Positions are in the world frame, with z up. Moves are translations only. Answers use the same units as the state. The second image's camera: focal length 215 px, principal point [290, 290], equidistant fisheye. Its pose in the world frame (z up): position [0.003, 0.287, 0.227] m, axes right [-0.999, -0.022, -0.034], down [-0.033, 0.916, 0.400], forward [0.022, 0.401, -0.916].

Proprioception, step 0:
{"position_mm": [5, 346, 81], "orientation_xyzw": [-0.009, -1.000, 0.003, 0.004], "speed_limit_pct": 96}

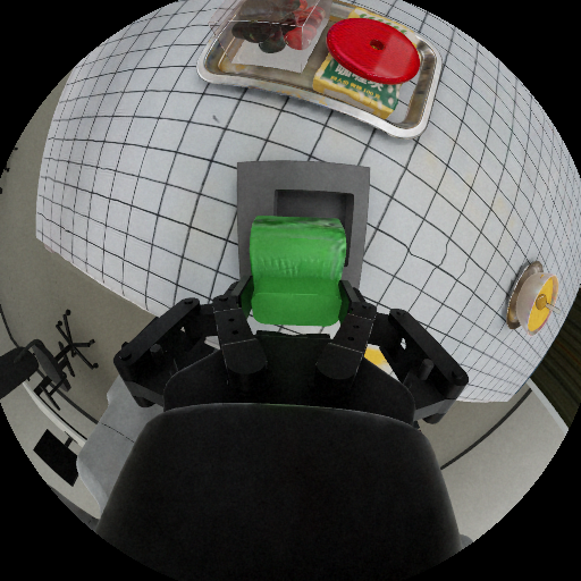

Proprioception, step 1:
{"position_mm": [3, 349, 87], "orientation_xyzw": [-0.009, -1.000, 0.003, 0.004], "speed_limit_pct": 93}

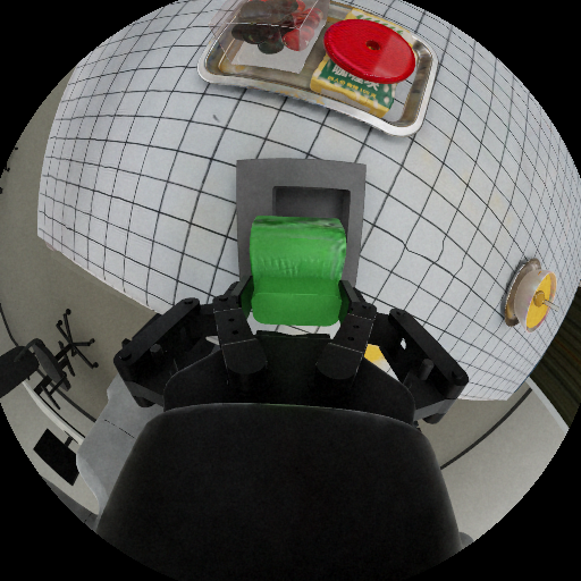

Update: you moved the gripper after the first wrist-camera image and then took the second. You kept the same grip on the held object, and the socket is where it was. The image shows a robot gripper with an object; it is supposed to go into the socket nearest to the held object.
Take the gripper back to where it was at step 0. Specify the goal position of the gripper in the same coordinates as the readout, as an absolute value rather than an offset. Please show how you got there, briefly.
Now at [3, 349, 87]
Move by [2, -3, -6]
x: 3 + 2 = 5
y: 349 - 3 = 346
z: 87 - 6 = 81
Final answer: [5, 346, 81]
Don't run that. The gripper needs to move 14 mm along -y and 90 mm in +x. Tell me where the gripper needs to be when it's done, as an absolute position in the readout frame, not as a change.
[93, 335, 87]
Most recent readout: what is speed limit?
93%
